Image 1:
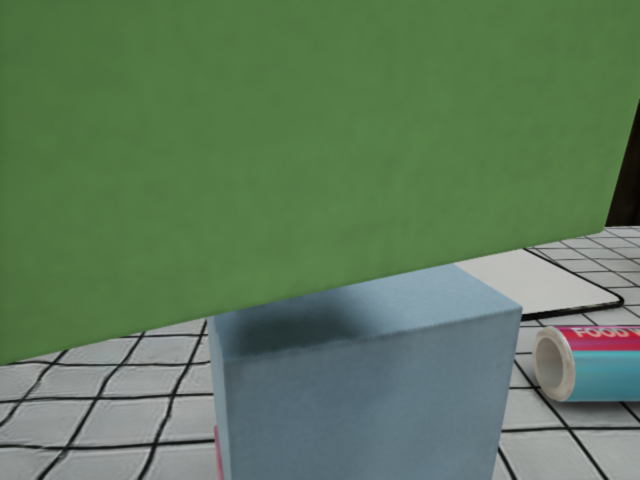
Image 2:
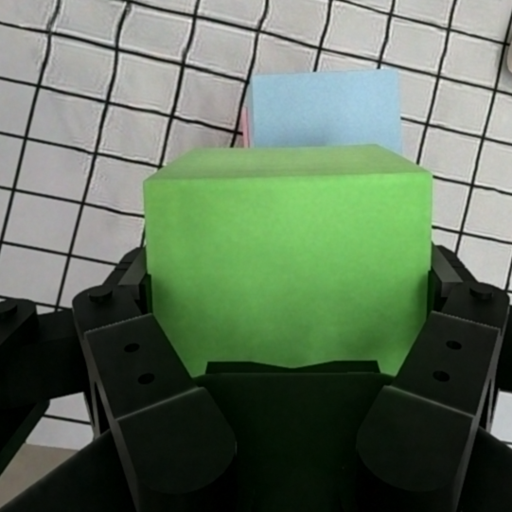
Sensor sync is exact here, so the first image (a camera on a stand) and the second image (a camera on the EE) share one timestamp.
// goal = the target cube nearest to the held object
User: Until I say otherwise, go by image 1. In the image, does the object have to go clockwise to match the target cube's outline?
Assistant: No.
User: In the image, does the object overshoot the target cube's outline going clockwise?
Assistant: Yes.
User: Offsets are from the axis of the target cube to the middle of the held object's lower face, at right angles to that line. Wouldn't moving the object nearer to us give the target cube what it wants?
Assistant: No
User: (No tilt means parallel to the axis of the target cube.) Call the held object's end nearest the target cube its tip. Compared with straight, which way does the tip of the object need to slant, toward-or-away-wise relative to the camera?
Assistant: Toward the camera
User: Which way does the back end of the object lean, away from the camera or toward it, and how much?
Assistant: Toward the camera, 8 degrees.
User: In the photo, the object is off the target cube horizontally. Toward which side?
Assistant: The left side
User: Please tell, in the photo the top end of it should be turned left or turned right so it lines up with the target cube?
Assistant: right
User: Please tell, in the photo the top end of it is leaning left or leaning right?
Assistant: left
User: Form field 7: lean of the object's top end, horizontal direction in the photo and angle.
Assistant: Left, 4°
